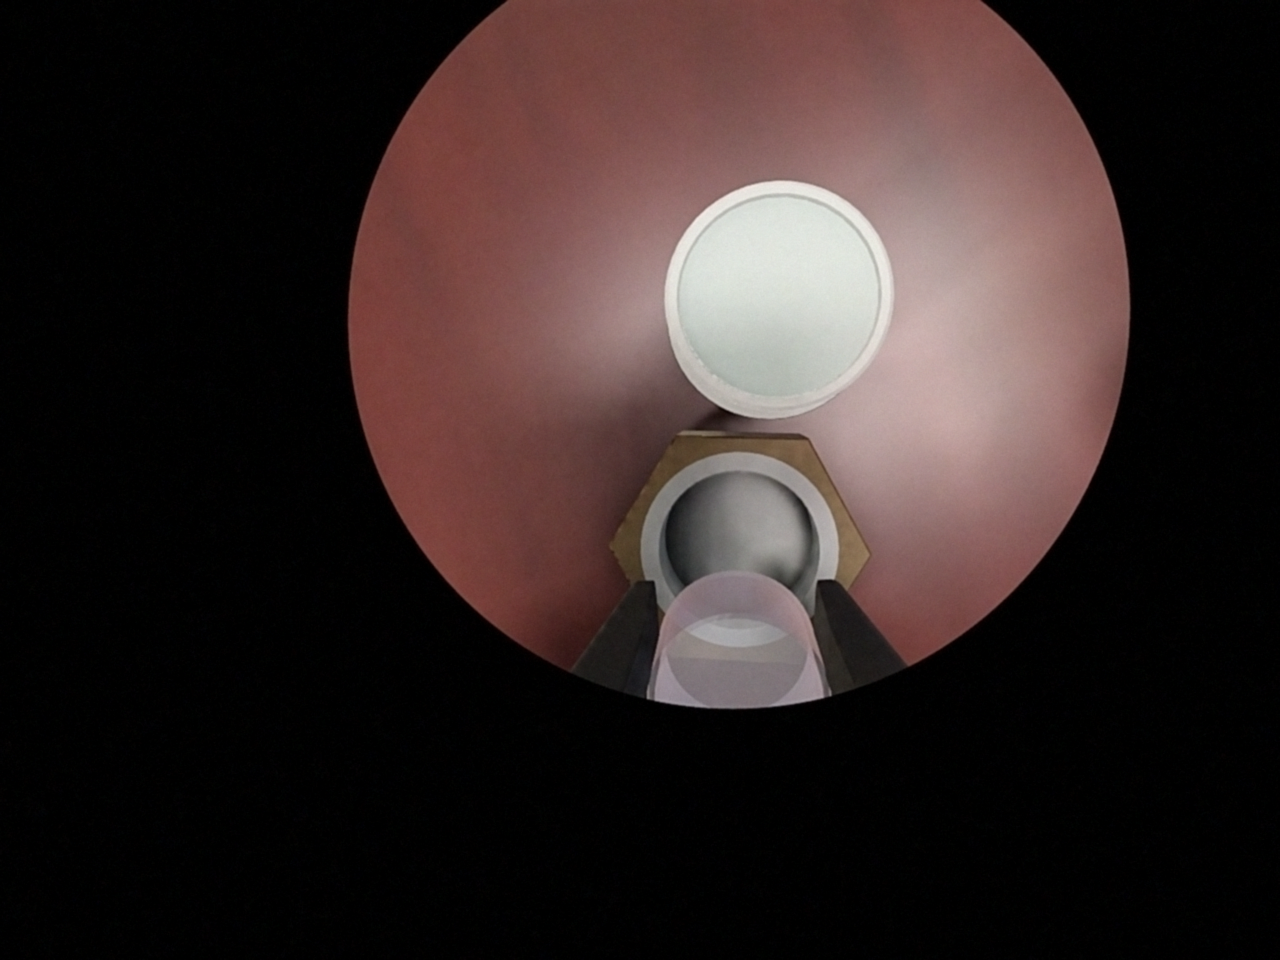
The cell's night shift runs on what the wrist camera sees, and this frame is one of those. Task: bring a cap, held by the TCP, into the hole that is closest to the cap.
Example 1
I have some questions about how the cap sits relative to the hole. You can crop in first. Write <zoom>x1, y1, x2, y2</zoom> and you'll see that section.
<zoom>460, 370, 1030, 940</zoom>
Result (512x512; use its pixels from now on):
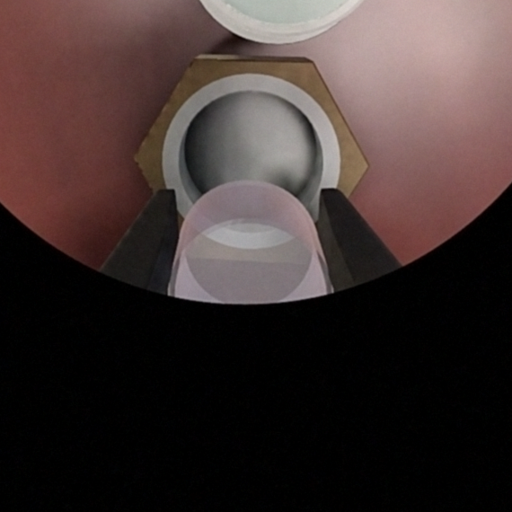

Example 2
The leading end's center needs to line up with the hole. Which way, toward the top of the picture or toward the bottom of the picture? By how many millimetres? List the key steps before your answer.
Leading end at x=248, y=247, hole at x=250, y=162
Gap along the axis ≈ 9.4 mm
Pushed straight in, it lands at x=248, y=234
Its miss has a component of 72.2 px toward the bottom of the picture
Scale that way ≈ 5.15 px/mm
Offset = 72.2 / 5.15 = 14.0 mm
Answer: 14.0 mm up

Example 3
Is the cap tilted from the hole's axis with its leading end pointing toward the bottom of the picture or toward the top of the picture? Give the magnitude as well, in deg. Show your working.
Leading end at x=248, y=247
20 mm back along its center line: x=249, y=287
If it were straight, that would be at x=248, y=280
The difference has a component of 7.2 px toward the bottom of the picture
At about 6.22 px/mm, that's 7.2 / 6.22 = 1.2 mm
Its tail end leans asin(1.2 / 20) = 3° that way, so its leading end points toward the top of the picture
Answer: 3° up

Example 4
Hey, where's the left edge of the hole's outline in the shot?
x=178, y=160

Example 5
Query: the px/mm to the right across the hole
5.3

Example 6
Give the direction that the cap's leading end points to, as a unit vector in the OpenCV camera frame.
[0.09, -0.14, 0.99]

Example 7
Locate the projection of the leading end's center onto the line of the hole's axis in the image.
x=250, y=170
